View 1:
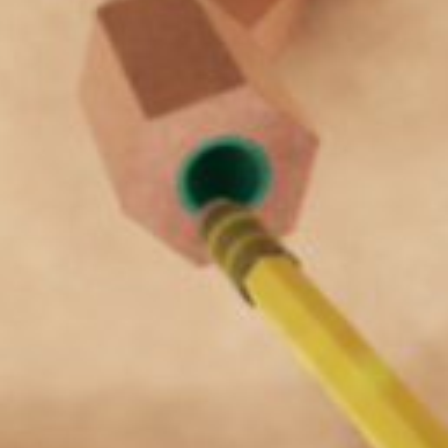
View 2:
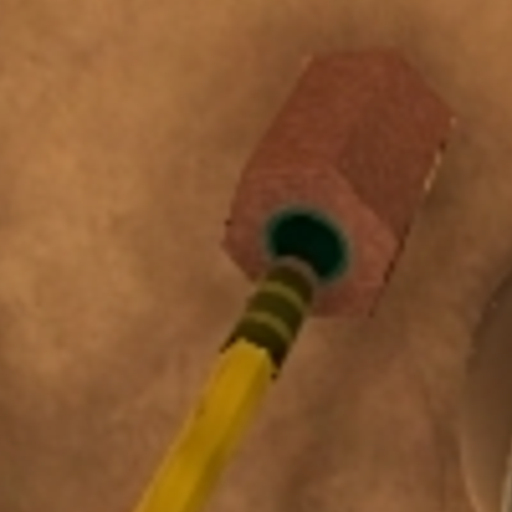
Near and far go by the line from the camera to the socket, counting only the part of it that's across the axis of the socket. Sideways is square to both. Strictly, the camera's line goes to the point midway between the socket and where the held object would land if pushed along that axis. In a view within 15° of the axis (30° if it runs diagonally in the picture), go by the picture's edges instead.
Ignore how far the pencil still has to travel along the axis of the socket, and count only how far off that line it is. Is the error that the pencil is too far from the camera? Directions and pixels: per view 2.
No

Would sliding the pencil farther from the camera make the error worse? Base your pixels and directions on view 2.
No

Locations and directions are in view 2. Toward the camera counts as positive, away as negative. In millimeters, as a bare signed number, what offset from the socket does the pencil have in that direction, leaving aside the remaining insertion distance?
3.2

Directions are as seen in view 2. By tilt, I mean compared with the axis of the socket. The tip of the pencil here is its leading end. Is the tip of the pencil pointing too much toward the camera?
Yes

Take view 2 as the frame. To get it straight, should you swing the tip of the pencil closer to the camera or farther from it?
farther

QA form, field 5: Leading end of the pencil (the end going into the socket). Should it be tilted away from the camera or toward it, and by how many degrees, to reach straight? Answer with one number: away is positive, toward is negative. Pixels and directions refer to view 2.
8°
